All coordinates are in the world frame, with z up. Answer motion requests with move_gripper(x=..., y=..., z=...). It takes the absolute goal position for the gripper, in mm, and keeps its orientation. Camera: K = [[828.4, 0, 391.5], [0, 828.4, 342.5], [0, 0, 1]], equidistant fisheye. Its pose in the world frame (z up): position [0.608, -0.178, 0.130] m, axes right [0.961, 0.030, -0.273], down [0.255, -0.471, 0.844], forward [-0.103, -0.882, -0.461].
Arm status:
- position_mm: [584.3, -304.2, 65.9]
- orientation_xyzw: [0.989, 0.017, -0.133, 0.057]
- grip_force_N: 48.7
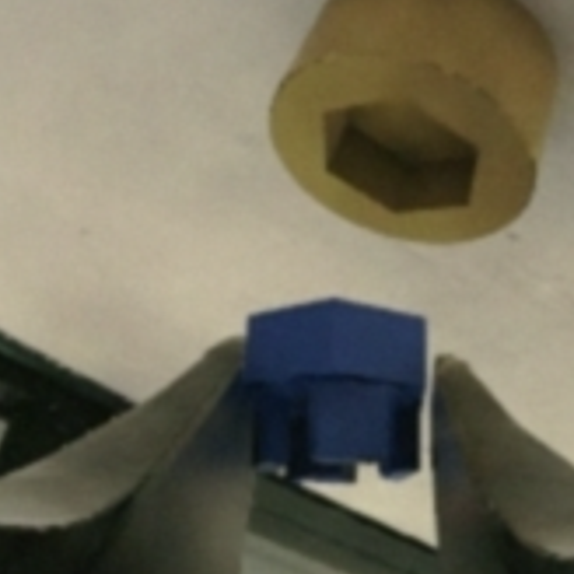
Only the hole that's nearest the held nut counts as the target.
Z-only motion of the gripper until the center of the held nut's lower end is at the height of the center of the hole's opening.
move_gripper(x=584.3, y=-304.2, z=28.0)
